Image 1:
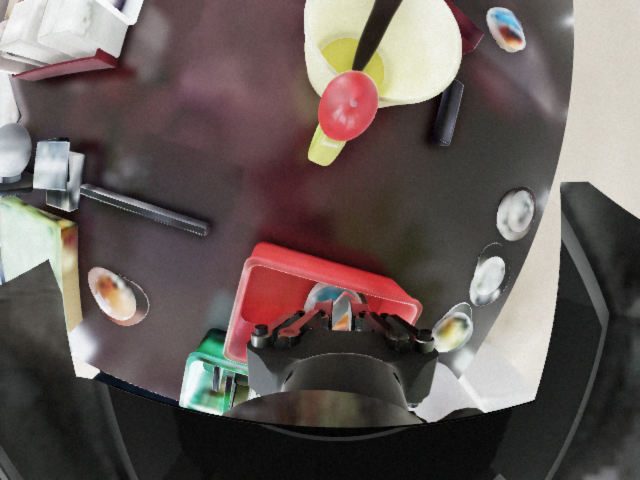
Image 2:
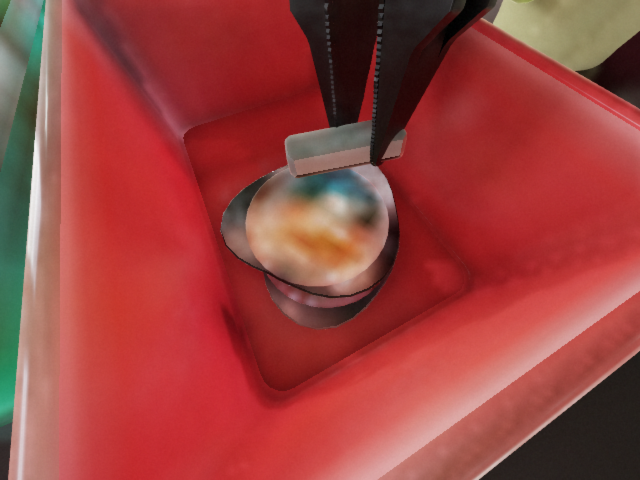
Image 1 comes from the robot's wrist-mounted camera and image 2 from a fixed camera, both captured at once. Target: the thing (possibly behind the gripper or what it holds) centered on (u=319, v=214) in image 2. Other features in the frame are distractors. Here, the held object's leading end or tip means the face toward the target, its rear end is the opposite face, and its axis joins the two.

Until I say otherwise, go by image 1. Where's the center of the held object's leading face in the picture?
(337, 308)

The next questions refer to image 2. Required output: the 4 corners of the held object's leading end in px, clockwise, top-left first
(289, 160), (389, 140), (404, 159), (292, 181)

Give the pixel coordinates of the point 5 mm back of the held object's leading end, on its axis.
(343, 145)

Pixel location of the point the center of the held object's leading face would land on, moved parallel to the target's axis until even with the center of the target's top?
(340, 188)

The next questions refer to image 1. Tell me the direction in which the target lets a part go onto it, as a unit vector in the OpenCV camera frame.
[-0.13, -0.29, 0.95]

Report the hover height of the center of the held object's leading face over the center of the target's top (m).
0.0149

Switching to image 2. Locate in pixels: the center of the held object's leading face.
(344, 160)

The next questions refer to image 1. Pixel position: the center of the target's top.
(336, 312)

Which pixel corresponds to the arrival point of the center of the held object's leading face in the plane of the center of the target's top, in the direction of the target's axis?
(334, 300)

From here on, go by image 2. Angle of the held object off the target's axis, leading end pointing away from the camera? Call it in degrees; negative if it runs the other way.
-12

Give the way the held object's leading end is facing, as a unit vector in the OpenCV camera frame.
[0.11, 0.60, 0.79]

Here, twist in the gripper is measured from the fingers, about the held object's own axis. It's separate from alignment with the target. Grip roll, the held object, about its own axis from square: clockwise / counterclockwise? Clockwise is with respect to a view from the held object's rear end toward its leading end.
clockwise

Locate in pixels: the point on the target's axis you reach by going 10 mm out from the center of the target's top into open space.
(319, 197)

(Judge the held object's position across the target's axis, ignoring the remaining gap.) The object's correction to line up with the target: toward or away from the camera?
Toward

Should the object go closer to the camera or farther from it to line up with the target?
Closer

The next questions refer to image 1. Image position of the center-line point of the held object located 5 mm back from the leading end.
(337, 310)

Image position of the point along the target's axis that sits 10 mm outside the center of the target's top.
(338, 318)
